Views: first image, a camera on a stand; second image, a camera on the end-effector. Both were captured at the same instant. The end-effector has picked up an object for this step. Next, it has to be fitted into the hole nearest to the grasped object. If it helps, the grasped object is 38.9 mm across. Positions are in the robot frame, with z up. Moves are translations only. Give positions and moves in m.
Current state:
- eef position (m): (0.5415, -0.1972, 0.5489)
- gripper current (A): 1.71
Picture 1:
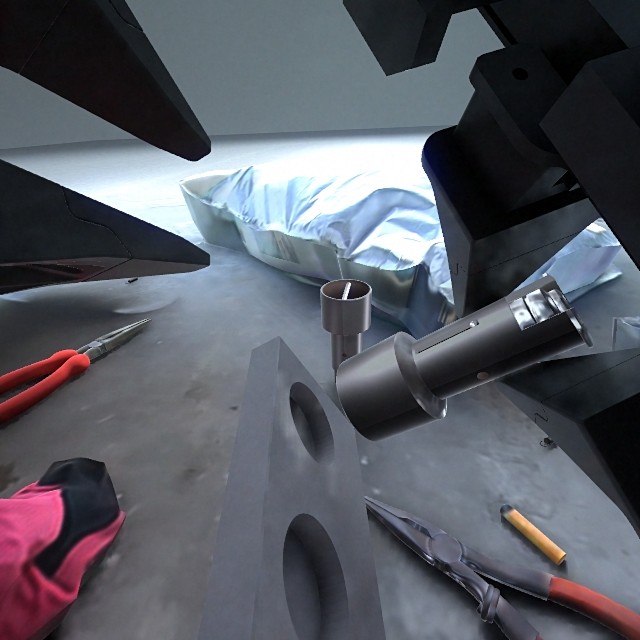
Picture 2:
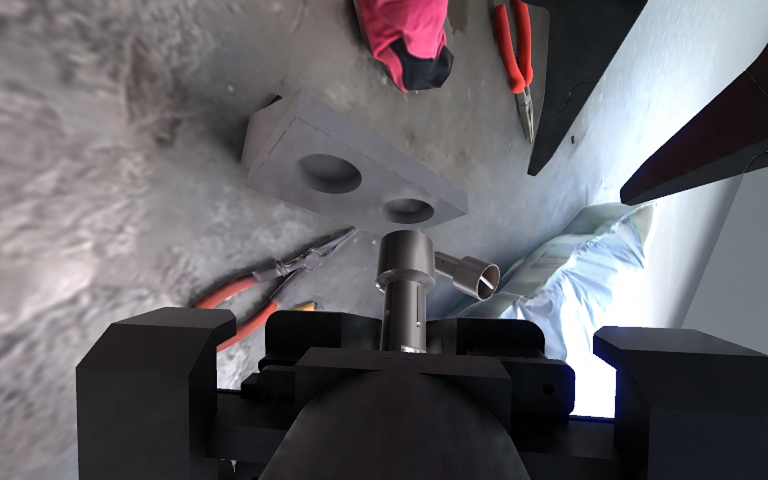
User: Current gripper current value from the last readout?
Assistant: 1.71 A
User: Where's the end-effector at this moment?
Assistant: (0.5415, -0.1972, 0.5489)
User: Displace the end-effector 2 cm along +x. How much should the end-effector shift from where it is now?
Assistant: (0.0200, 0.0000, 0.0000)
